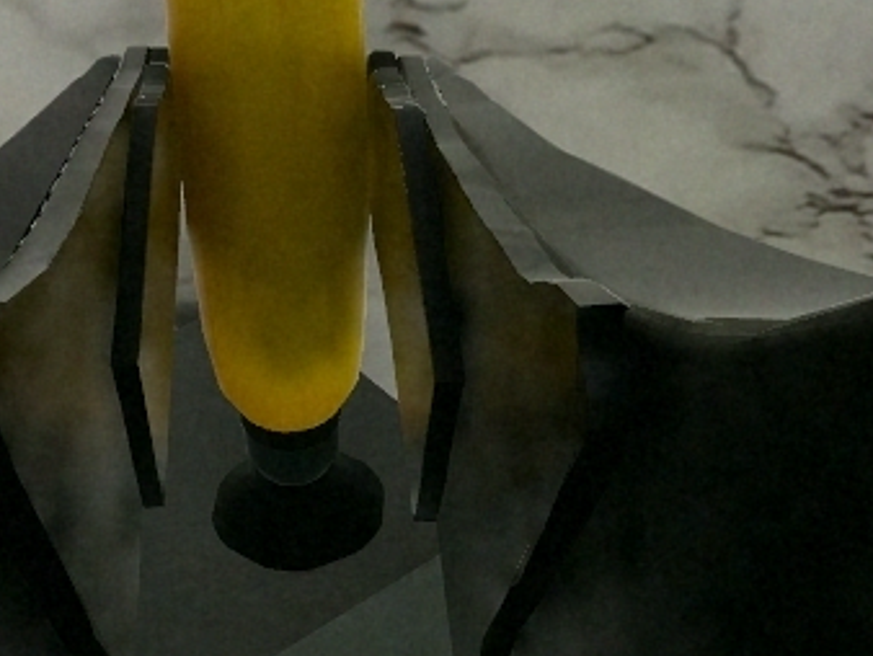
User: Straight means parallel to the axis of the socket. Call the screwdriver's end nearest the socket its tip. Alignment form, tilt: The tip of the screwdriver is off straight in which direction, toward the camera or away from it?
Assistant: The tip is off straight by 5° away from the camera.
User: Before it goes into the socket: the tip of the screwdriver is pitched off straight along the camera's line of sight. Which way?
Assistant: Away from the lens
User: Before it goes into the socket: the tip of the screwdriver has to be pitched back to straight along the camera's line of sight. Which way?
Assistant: Toward the lens
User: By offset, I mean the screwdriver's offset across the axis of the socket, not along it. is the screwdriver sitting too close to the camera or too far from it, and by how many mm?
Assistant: too close to the camera, 3 mm
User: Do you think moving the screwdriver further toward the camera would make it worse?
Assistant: Yes
